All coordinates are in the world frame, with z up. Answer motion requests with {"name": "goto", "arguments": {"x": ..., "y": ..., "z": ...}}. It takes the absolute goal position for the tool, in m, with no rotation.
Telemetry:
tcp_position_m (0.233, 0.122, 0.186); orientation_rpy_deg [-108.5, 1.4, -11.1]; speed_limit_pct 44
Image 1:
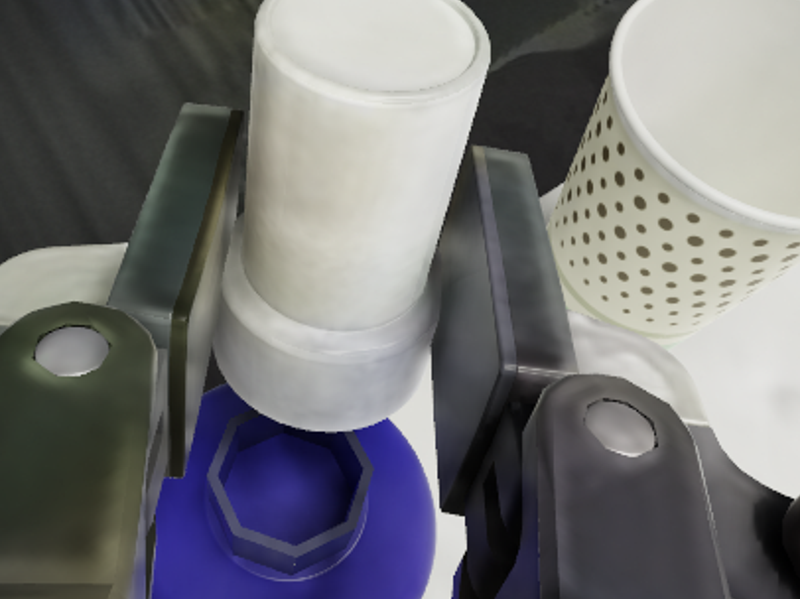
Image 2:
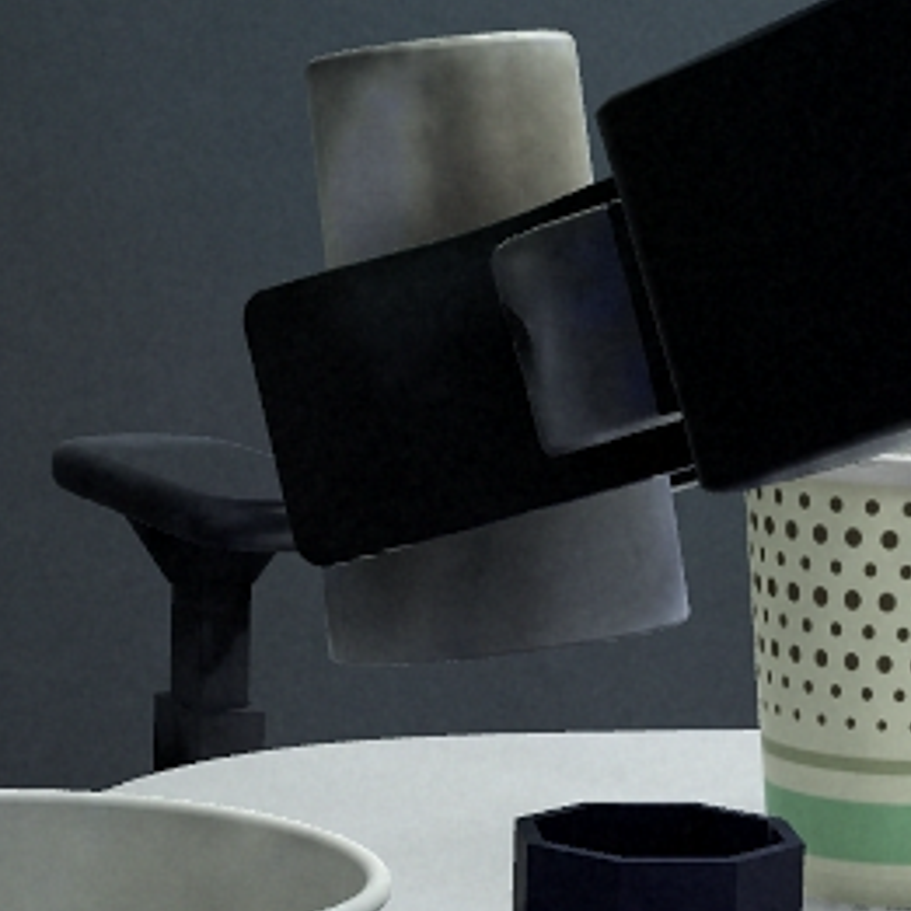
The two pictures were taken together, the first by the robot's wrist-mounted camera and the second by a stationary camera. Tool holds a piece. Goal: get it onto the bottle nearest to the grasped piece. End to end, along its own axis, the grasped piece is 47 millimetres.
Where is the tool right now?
(0.233, 0.122, 0.186)
